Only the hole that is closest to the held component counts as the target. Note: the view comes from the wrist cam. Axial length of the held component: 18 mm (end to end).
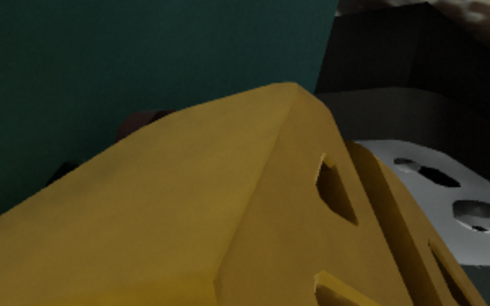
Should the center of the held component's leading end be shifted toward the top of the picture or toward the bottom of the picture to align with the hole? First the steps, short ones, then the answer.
Leading end at [144, 158], hole at [71, 215]
Gap along the axis ≈ 5.9 mm
Pushed straight in, it lands at [89, 150]
Its miss has a component of 67.2 px toward the top of the picture
Scale that way ≈ 11.47 px/mm
Offset = 67.2 / 11.47 = 5.9 mm
So: Down

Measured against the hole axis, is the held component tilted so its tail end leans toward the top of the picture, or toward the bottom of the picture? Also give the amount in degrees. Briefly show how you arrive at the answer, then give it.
Leading end at [144, 158]
10 mm back along its center line: [236, 155]
If it were straight, that would be at [245, 173]
The difference has a component of 15.8 px toward the top of the picture
At about 12.29 px/mm, that's 15.8 / 12.29 = 1.3 mm
Its tail end leans asin(1.3 / 10) = 7° that way, so its leading end points toward the bottom of the picture
So: Up, 7 degrees

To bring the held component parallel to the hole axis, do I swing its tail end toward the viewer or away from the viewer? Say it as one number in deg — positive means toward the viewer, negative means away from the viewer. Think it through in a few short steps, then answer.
If it were straight, the held component would be seen about 57° from end-on
It's seen about 48° from end-on
Its tail end leans 57 - 48 = 9° toward the viewer, so its leading end points away from the viewer
So: -9

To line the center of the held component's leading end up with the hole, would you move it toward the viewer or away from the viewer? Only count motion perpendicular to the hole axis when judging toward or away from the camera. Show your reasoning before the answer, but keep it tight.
Leading end at [144, 158], hole at [71, 215]
Gap along the axis ≈ 5.9 mm
Pushed straight in, it lands at [89, 150]
Its miss has a component of 5.2 px away from the viewer
Scale that way ≈ 6.62 px/mm
Offset = 5.2 / 6.62 = 0.8 mm
So: Toward
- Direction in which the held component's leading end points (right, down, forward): [-0.80, 0.11, 0.59]
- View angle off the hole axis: 54 degrees
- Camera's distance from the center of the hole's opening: 10.1 cm
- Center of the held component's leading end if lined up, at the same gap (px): [127, 225]
